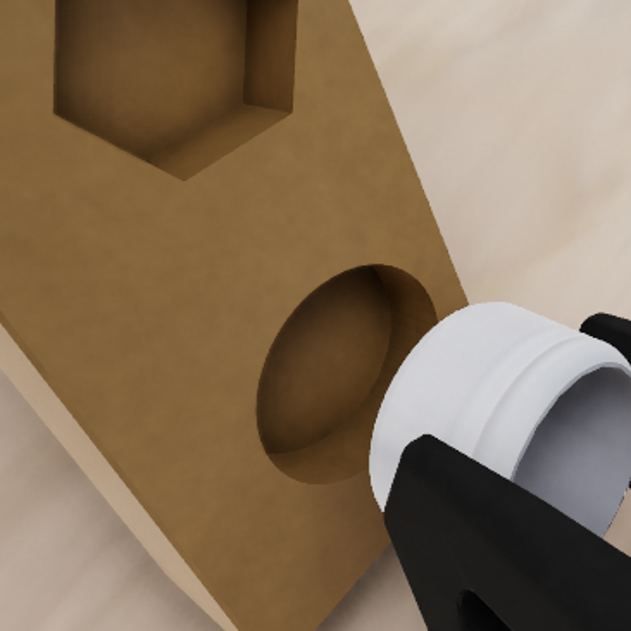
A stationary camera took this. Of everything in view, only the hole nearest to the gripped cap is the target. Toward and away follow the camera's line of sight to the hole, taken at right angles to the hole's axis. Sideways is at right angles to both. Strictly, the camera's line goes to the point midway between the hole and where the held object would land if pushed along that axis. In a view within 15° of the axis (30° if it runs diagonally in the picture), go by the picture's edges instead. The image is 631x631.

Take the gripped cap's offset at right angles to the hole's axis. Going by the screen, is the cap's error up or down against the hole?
The error is up on the screen.
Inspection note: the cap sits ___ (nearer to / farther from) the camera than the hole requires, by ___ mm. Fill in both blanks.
Nearer to, 2 mm
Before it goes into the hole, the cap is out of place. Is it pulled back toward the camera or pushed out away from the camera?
Pulled back
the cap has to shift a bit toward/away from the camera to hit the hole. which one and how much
away, 2 mm
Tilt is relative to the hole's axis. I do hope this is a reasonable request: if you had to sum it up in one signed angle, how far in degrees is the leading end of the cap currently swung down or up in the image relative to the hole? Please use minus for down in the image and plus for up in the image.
+2°
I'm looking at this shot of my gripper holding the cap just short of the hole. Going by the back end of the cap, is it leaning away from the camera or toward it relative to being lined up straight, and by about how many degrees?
Away from the camera, 2°
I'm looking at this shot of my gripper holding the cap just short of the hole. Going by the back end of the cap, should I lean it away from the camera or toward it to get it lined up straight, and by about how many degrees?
Toward the camera, 2°
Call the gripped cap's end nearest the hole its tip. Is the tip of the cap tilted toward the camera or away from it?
toward
